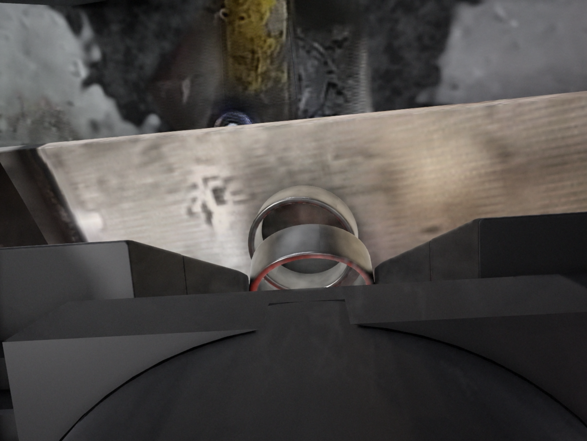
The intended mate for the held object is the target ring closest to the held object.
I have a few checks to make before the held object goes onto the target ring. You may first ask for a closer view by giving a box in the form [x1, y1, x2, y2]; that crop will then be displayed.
[170, 110, 390, 330]
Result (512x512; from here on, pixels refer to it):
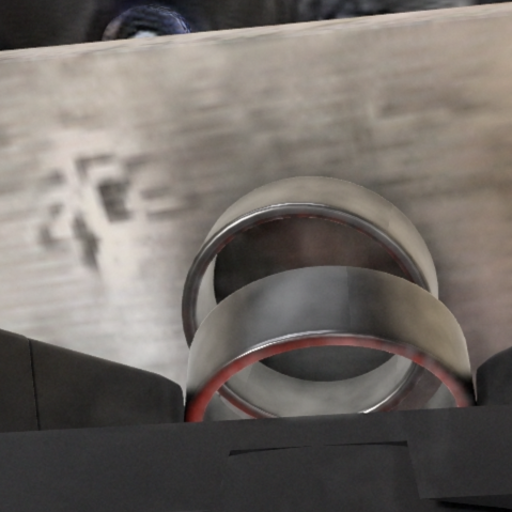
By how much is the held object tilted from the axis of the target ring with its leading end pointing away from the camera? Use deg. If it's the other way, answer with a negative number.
-17
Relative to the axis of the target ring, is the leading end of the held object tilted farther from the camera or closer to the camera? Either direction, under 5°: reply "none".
closer
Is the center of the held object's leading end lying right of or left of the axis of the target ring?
right
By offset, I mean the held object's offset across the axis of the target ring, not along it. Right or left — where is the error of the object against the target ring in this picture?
Right
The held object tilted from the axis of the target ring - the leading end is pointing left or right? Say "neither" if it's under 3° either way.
left
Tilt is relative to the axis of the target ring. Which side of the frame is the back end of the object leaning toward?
Right
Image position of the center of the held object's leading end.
(327,364)
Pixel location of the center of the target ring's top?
(305,323)
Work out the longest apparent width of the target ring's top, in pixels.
260
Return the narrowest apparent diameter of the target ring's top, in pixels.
226
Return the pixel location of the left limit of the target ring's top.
(181,289)
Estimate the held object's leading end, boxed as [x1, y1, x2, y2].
[189, 263, 466, 449]
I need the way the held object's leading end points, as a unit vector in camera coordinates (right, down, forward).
[-0.01, -0.68, 0.73]
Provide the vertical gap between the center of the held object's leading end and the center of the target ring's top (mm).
11.5
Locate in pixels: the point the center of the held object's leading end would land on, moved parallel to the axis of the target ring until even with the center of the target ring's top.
(336,326)
